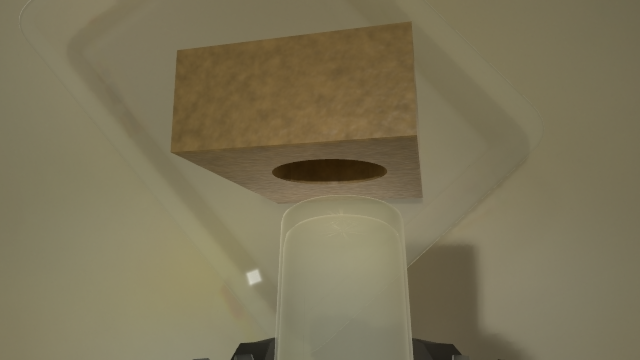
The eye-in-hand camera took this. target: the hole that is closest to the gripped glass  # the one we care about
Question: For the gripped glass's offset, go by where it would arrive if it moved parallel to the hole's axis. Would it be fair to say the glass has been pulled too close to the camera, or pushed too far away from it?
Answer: pulled
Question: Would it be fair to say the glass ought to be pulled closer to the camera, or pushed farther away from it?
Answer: pushed
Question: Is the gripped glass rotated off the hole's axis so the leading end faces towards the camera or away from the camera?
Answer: Away
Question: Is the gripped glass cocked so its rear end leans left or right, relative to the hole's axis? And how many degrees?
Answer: 0°
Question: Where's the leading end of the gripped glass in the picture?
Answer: (341, 216)
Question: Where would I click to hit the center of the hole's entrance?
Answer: (329, 173)
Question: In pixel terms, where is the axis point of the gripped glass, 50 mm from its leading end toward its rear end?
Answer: (342, 315)
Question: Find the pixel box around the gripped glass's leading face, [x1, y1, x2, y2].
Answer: [284, 192, 399, 235]
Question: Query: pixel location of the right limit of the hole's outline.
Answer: (386, 172)
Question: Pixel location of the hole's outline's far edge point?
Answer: (330, 184)
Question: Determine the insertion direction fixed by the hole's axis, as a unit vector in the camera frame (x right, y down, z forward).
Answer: [0.00, -0.98, 0.21]
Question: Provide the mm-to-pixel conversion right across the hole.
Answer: 1.7
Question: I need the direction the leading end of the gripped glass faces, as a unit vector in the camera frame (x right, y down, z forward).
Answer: [0.01, -0.90, 0.44]
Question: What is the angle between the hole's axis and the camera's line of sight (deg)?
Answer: 77°
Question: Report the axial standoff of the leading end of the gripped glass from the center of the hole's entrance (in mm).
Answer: 28 mm
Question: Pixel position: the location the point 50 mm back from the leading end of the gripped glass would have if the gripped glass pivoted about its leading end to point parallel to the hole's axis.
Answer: (343, 316)
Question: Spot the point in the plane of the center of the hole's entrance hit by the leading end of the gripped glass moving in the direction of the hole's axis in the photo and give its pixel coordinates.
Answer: (341, 163)
